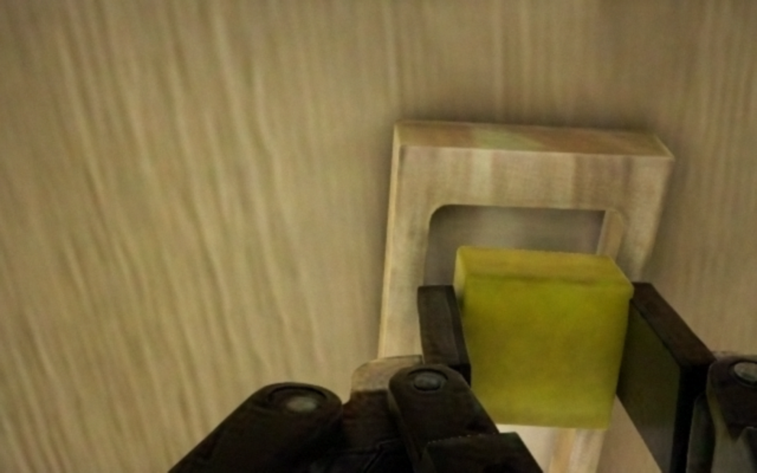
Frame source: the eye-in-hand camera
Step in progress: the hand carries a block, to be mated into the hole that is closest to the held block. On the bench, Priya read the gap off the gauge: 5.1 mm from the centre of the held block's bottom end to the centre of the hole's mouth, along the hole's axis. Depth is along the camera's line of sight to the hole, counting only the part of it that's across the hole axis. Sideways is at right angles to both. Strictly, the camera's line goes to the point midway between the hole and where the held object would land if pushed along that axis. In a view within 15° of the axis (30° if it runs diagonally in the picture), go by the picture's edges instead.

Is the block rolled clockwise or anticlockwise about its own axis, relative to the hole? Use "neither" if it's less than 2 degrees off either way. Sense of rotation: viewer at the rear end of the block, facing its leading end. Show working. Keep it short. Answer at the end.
Across its leading end, its midline runs from [449, 314] to [599, 323]
Matched to the hole, that would run from [449, 314] to [599, 323]
So it's rolled about 0°
Answer: neither
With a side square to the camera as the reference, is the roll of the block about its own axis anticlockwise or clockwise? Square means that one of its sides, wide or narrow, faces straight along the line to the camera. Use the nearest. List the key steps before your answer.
Across its leading end, its midline runs from [449, 314] to [599, 323]
Square to the camera, that would run from [454, 346] to [596, 290]
So it's rolled about 28° clockwise
Answer: Clockwise
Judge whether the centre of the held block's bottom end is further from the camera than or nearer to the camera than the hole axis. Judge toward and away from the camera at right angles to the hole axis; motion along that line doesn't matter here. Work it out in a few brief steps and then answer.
Leading end at [524, 318], hole at [516, 289]
Gap along the axis ≈ 5.1 mm
Pushed straight in, it lands at [519, 305]
Its miss has a component of 15.4 px further from the camera
Scale that way ≈ 3.9 px/mm
Offset = 15.4 / 3.9 = 3.9 mm
Answer: Further
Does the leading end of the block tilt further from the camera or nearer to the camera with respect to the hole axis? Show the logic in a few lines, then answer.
Leading end at [524, 318]
10 mm back along its center line: [533, 339]
If it were straight, that would be at [535, 347]
The difference has a component of 7.5 px nearer to the camera
At about 4.06 px/mm, that's 7.5 / 4.06 = 1.8 mm
Its rear end leans asin(1.8 / 10) = 10° that way, so its leading end points further from the camera
Answer: Further
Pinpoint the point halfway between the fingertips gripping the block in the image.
[529, 326]
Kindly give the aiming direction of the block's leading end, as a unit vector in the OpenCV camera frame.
[-0.01, -0.32, 0.95]
